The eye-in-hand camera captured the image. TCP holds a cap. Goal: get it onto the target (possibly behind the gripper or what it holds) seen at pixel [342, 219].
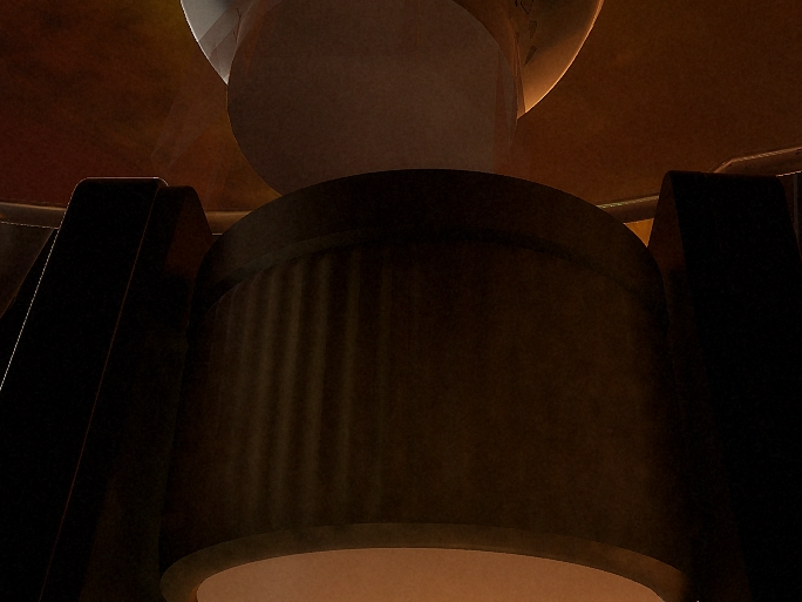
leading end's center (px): [424, 322]
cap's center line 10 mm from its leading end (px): [424, 454]
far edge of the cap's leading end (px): [407, 419]
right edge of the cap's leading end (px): [659, 333]
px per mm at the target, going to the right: 13.8
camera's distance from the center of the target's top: 6.3 cm
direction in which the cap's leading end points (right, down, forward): [0.04, -0.82, 0.56]
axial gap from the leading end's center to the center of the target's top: 5 mm
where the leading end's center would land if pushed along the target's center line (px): [426, 272]
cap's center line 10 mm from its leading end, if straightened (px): [421, 437]
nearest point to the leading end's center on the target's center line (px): [336, 268]

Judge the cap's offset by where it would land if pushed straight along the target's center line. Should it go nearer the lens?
Yes

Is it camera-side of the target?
No.

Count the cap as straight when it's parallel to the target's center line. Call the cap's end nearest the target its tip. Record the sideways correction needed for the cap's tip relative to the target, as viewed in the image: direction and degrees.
Right, 2°

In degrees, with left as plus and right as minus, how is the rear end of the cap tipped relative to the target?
-2°

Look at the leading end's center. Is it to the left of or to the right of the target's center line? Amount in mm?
right, 6 mm

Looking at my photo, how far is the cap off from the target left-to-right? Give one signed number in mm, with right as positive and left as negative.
+6 mm

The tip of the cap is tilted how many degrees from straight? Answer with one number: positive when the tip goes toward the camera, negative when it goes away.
+12°
